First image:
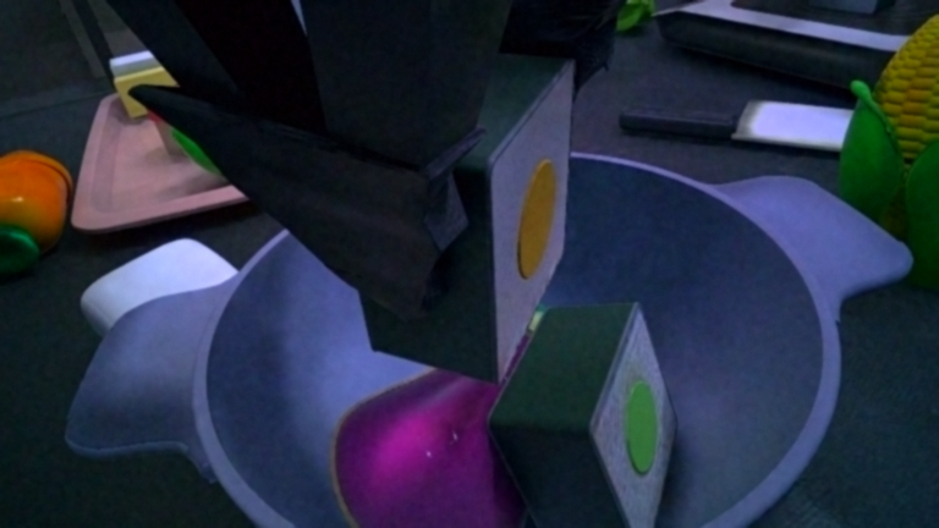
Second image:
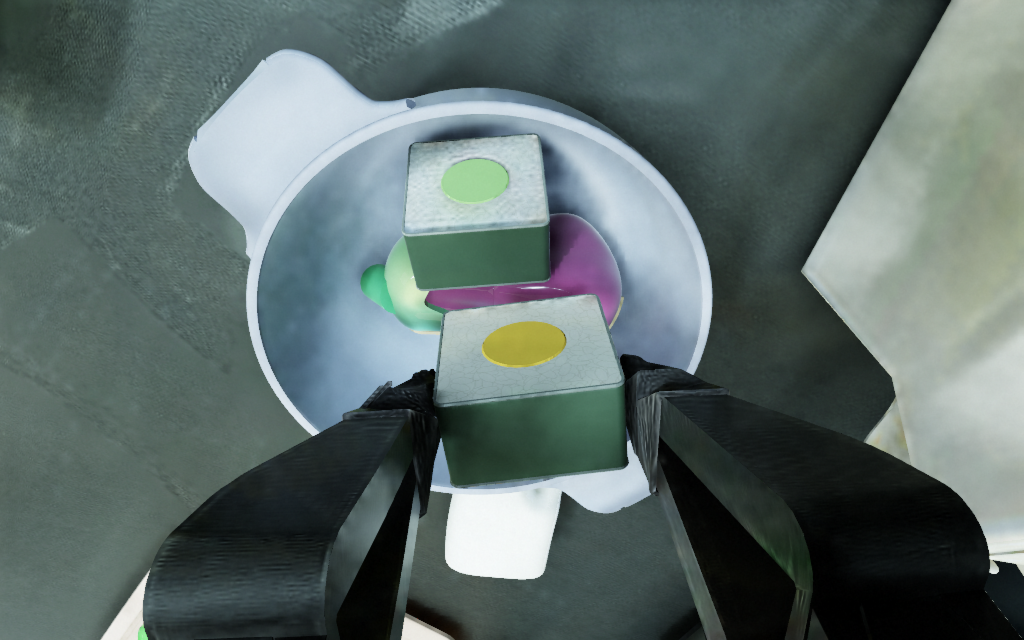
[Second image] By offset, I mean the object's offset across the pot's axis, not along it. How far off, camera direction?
1.1 mm too close to the camera.

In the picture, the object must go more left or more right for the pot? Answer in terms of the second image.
More left

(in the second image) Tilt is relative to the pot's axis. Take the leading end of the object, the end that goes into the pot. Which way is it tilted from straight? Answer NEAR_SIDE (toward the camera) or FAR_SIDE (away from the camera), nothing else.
FAR_SIDE

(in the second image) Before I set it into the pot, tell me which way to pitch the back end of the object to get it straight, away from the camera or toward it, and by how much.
Away from the camera by 3.1°

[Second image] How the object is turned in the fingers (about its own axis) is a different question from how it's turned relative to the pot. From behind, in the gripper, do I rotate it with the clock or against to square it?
with

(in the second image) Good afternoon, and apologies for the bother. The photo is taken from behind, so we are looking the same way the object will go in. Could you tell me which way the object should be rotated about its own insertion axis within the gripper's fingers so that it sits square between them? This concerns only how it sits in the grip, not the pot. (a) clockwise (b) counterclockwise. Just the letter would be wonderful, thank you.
a
